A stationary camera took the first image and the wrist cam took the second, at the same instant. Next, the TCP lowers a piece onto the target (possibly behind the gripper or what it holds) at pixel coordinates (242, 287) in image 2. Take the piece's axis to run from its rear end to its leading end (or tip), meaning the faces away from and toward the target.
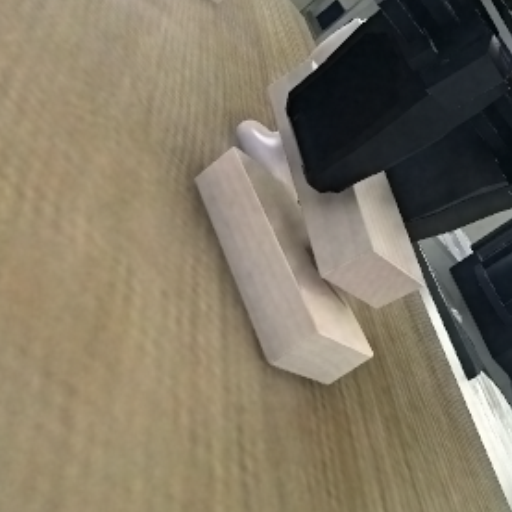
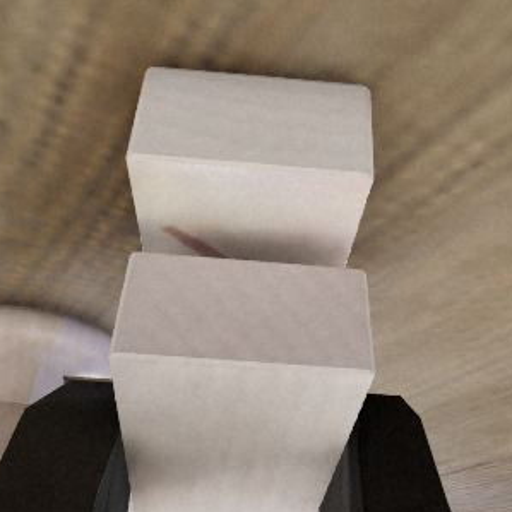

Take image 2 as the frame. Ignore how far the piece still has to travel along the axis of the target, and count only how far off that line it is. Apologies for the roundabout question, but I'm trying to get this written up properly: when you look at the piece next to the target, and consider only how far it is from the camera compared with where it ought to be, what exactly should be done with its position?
Move it closer to the camera
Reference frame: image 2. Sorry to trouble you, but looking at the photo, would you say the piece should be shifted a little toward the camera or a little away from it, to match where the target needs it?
toward
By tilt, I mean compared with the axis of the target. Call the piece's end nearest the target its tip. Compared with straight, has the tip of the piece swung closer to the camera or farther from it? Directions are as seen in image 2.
farther
